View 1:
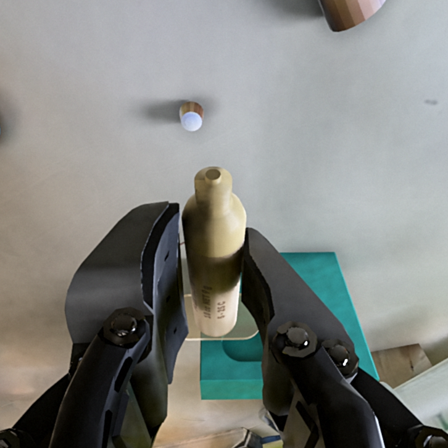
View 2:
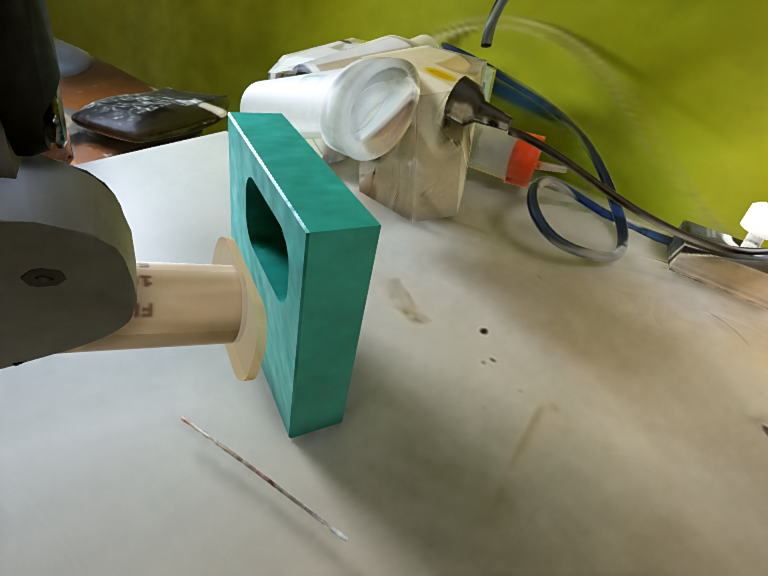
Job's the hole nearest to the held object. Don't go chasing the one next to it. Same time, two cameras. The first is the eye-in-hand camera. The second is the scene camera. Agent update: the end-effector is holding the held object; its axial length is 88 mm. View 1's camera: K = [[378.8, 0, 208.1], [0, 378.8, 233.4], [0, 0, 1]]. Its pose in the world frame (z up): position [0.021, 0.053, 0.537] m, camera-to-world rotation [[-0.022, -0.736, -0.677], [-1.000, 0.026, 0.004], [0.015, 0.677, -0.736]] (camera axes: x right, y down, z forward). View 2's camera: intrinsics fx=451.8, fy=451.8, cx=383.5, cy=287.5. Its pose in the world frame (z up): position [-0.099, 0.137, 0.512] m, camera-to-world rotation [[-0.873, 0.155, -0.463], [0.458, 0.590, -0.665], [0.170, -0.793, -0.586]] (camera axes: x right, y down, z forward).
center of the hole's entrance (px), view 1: (267, 337)
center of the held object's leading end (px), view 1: (215, 317)
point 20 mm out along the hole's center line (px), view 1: (271, 311)
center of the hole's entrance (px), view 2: (264, 237)
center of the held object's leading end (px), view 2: (239, 304)
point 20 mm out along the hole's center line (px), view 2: (188, 245)
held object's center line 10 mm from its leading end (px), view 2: (194, 304)
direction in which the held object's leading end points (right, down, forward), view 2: [0.82, 0.01, 0.58]
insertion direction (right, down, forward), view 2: [0.87, -0.15, 0.46]
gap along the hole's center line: 12.7 mm
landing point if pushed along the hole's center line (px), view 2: (290, 295)
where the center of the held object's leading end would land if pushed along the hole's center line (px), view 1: (215, 333)

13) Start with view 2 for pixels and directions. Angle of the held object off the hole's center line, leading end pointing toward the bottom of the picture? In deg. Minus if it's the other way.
10

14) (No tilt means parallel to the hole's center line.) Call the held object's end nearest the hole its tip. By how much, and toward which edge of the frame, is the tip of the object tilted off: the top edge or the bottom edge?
10° toward the bottom edge

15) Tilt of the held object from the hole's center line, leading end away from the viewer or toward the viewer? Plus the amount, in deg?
7 degrees away

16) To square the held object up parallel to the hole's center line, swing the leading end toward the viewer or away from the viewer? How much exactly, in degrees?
7 degrees toward

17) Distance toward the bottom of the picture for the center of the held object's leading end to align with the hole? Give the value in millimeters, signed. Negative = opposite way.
-16.1

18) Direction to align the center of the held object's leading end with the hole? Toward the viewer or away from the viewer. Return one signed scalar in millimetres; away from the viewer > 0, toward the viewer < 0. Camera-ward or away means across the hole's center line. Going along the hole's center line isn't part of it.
17.4

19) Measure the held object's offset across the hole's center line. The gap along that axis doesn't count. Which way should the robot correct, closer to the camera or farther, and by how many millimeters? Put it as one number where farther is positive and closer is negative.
+17.4 mm
